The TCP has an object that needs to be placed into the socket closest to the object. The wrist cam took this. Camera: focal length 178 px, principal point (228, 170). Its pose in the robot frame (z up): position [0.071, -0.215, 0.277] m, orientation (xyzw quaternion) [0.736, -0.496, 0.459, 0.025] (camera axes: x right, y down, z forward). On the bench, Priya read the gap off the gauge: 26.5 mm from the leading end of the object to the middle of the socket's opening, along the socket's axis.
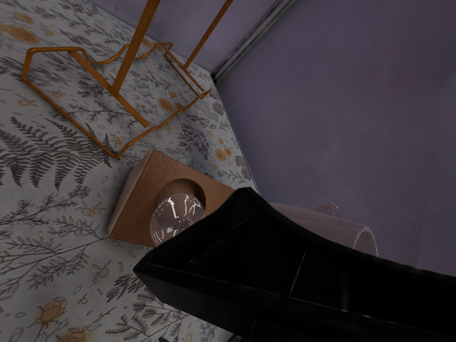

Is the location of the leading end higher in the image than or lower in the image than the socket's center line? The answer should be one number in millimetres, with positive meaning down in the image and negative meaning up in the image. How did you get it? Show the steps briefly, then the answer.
Leading end at (179, 222), socket at (181, 204)
Gap along the axis ≈ 26.5 mm
Pushed straight in, it lands at (173, 216)
Its miss has a component of 10.5 px down in the image
Scale that way ≈ 0.74 px/mm
Offset = 10.5 / 0.74 = 14.2 mm
Answer: 14.2
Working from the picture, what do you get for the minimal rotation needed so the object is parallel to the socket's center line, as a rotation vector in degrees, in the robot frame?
[-4, -8, -2]
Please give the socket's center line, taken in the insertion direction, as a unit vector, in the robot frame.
[0.53, -0.02, -0.85]
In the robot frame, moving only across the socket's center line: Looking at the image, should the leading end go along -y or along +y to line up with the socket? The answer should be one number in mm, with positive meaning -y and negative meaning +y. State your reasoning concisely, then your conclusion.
Move right ≈ 10.8 mm, along [0.44, -0.85, 0.29]
Move down in the image ≈ -14.2 mm, along [-0.73, -0.53, -0.44]
y: 10.8 × -0.85 + -14.2 × -0.53 = -1.7 mm
Answer: 1.7
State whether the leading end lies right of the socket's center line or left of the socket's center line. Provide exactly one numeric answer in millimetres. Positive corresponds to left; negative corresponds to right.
10.8
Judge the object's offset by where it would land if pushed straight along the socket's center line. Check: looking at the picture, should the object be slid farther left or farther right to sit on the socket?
Farther right
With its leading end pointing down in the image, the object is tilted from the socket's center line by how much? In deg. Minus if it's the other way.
4
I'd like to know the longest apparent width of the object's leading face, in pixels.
63
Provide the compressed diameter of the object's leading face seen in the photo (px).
52
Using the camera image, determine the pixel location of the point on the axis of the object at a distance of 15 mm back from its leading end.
(185, 224)
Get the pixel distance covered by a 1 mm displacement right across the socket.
0.7
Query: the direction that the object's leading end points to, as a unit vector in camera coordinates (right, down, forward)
[-0.65, 0.04, 0.76]
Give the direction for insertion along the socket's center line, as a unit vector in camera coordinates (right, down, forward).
[-0.54, -0.03, 0.84]
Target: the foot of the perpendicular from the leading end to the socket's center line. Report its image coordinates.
(188, 209)
